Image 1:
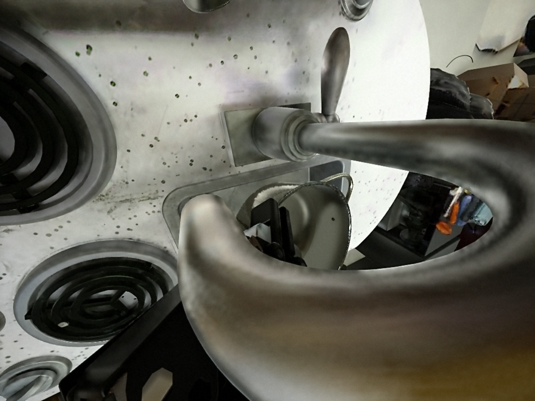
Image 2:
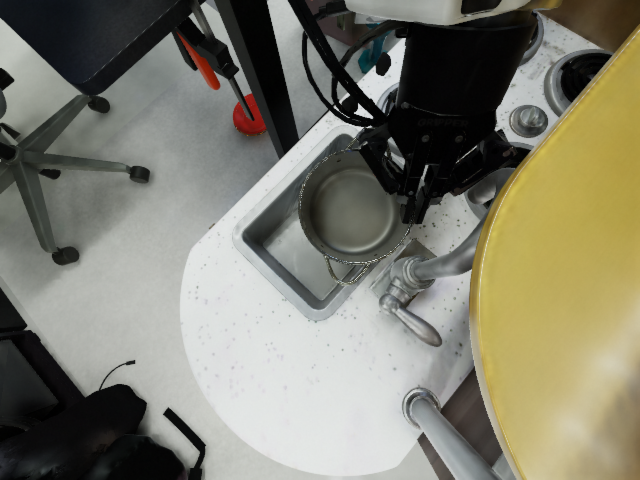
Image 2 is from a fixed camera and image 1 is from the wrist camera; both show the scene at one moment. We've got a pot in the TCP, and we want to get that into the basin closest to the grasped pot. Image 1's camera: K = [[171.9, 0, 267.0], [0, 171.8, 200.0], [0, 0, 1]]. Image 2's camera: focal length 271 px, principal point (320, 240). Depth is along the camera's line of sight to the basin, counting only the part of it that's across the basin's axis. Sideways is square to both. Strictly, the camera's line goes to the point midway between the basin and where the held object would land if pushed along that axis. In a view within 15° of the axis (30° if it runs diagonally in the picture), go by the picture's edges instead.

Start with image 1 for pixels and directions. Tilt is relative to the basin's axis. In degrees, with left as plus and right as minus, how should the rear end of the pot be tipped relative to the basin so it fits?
+13°

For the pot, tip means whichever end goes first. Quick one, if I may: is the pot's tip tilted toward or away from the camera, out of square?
Away

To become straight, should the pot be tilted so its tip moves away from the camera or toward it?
It should be tilted so its tip moves toward the camera.

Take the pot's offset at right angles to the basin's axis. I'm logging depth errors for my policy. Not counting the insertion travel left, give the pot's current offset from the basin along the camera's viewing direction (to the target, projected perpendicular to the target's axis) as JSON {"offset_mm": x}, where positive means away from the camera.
{"offset_mm": -28.6}

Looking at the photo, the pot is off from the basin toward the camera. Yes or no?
Yes

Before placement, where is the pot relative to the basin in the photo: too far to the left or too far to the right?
It's too far to the left.
